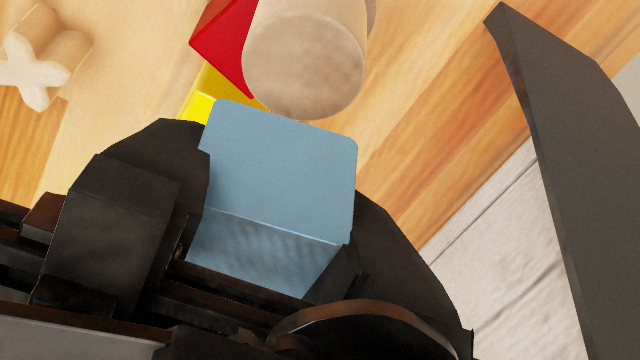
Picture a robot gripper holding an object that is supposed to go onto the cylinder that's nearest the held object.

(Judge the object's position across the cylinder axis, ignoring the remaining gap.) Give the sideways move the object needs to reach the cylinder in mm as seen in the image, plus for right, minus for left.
+3.2 mm

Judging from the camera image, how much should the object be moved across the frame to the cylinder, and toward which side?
3.2 mm toward the right

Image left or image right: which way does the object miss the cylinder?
Image left

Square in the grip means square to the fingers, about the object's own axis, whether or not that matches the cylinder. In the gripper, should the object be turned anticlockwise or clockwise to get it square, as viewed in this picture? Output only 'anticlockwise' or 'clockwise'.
clockwise

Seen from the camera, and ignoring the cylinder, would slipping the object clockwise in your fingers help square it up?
Yes

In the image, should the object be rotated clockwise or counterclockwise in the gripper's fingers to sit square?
clockwise

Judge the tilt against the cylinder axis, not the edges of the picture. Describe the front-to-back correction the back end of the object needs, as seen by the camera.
Leaning toward the camera

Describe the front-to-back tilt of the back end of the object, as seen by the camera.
Leaning away from the camera

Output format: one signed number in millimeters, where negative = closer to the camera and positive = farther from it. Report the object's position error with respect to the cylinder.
13.5

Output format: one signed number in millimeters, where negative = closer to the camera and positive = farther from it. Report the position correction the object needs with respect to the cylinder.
-13.5
